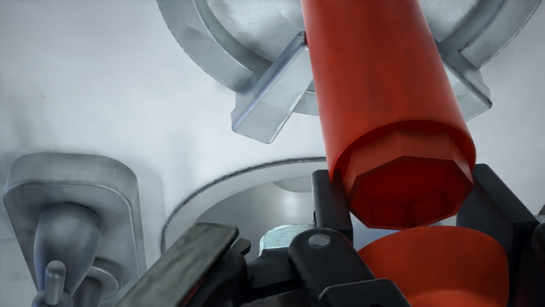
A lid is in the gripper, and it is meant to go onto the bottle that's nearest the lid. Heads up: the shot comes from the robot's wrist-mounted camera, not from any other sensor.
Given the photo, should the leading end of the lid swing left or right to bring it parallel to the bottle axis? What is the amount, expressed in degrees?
0°

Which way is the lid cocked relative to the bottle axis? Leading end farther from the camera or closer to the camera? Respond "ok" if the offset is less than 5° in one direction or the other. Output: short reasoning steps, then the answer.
If it were straight, the lid would be seen about 61° from end-on
It's seen about 60° from end-on
Its rear end leans 61 - 60 = 1° closer to the camera, so its leading end points farther from the camera
Answer: ok

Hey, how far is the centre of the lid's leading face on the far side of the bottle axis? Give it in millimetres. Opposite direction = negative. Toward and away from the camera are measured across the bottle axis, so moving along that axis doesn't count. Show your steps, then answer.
Leading end at (422, 271), bottle at (408, 196)
Gap along the axis ≈ 16.6 mm
Pushed straight on, it lands at (410, 209)
Its miss has a component of 12.9 px farther from the camera
Scale that way ≈ 2.5 px/mm
Offset = 12.9 / 2.5 = 5.2 mm
Answer: 5.2

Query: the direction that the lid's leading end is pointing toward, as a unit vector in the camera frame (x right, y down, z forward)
[-0.01, -0.75, 0.66]

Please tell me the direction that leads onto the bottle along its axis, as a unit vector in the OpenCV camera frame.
[-0.02, -0.76, 0.65]

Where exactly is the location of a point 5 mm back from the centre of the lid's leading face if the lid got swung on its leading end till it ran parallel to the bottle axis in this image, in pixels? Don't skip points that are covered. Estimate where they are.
(426, 292)
